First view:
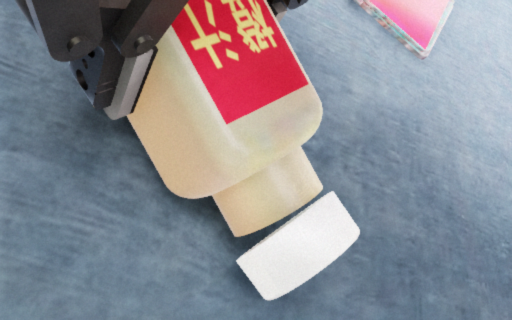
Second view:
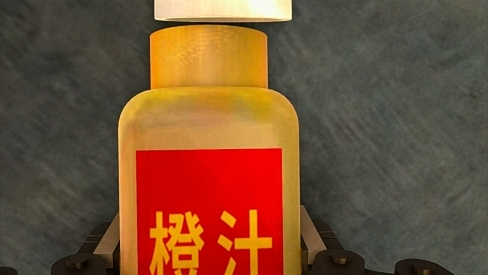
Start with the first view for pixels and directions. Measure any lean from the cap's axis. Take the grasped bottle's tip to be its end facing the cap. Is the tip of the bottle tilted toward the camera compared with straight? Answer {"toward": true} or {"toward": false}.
{"toward": false}
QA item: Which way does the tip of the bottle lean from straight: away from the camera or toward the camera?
The tip leans 10.0° away from the camera.
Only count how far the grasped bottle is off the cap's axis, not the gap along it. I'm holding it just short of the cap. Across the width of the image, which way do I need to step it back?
To the left.
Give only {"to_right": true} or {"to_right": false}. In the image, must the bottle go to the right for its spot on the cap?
{"to_right": false}
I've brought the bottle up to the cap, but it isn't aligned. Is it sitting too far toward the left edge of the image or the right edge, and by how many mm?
The right edge, 1 mm
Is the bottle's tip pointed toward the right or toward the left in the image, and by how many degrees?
Toward the left, 6.6°
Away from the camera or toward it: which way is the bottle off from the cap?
away
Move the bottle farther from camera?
No
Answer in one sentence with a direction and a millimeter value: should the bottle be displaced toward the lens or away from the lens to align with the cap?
It should be displaced 6 mm toward the lens.
